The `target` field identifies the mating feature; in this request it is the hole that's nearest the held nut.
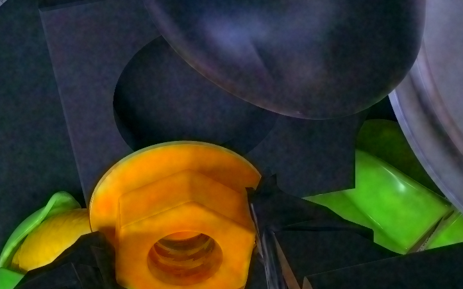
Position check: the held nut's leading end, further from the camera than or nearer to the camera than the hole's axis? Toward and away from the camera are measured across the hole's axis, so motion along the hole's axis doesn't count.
Further

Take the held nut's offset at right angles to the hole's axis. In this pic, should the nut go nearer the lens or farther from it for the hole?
Nearer

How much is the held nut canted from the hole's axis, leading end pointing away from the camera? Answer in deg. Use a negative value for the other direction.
-1

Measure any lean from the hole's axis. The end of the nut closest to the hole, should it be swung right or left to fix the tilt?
It should be swung left.

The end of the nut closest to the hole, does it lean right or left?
It leans right.
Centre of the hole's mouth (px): x=199, y=101
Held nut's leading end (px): x=179, y=212
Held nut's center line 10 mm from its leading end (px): x=183, y=249
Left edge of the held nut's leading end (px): x=92, y=230
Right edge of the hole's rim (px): x=283, y=79
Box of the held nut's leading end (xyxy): [89, 141, 269, 276]
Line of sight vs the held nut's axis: 42°
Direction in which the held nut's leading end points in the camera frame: [-0.05, -0.63, 0.78]
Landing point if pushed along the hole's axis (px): x=161, y=131
